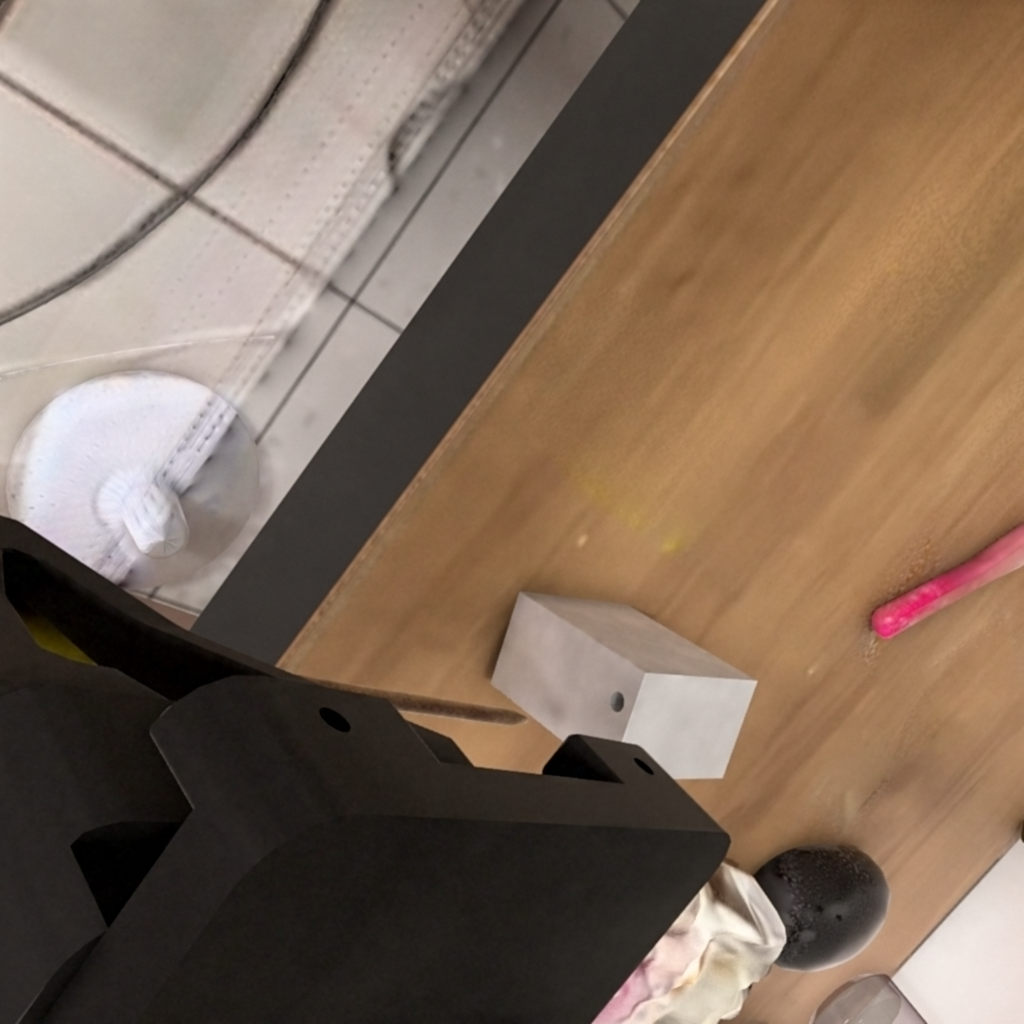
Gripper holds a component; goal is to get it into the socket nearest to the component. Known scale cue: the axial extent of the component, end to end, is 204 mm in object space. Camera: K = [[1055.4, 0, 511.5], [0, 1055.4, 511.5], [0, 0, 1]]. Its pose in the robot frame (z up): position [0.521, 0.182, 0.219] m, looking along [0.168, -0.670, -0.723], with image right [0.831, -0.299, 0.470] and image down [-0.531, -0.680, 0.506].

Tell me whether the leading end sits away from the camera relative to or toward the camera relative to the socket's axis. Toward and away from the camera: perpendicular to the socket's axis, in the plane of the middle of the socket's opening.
Away

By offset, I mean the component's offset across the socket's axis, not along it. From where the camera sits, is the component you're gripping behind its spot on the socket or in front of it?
Behind

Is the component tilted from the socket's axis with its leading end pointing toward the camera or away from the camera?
Away

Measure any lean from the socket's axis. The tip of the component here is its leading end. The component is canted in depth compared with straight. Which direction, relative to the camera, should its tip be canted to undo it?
Toward the camera

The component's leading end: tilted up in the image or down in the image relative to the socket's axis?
Down

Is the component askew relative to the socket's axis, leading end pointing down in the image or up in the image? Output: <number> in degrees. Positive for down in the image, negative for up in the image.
4

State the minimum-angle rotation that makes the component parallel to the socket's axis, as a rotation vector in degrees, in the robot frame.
[-10, -9, 15]

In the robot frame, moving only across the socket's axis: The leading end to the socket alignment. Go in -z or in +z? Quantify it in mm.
+z, 3.9 mm

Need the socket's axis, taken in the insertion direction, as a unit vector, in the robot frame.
[0.68, -0.74, 0.00]

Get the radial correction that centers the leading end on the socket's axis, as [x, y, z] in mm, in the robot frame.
[7.4, 6.7, 3.9]

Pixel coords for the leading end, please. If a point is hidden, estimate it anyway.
(525,719)

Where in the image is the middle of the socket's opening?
(617,701)

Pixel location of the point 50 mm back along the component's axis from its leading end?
(410,701)

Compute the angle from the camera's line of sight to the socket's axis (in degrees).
46°

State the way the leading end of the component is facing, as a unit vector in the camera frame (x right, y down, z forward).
[0.52, 0.24, 0.82]

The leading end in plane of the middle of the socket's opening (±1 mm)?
No

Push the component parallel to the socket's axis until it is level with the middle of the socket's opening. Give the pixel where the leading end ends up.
(593,721)

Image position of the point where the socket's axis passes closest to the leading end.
(549,698)
